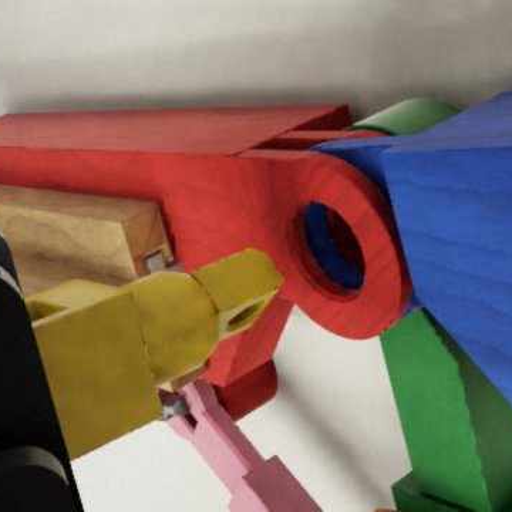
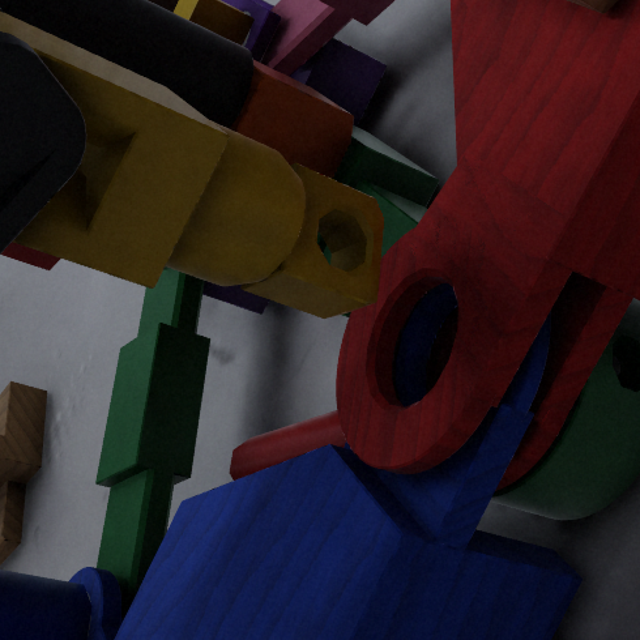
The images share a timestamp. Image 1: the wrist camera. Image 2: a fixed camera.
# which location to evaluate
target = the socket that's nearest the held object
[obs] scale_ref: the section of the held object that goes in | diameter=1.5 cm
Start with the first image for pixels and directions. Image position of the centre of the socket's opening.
(323, 251)
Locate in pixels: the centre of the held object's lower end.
(264, 282)
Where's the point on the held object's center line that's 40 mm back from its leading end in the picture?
(74, 364)
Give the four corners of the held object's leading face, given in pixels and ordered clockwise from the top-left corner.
(265, 246), (288, 280), (262, 316), (241, 284)
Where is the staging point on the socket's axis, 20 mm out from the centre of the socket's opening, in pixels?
(240, 296)
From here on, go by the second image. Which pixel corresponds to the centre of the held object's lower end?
(367, 265)
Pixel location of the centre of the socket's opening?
(410, 338)
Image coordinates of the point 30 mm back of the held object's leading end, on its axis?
(171, 186)
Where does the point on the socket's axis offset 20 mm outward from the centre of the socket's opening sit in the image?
(286, 293)
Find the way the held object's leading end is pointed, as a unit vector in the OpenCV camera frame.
[0.73, 0.33, 0.60]
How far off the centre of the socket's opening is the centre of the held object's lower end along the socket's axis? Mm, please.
9.8 mm
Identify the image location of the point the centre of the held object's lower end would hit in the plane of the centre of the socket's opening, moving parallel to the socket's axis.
(424, 288)
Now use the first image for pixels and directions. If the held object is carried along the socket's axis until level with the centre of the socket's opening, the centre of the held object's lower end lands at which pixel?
(303, 261)
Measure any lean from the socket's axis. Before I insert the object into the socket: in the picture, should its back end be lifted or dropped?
Dropped
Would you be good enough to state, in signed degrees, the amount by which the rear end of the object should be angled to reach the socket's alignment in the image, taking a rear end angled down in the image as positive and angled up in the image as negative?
+4°
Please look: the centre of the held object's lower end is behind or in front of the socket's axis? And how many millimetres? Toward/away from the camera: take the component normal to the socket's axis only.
Behind, 7.2 mm
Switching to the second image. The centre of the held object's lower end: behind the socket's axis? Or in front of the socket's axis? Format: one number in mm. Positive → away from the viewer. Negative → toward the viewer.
+1.1
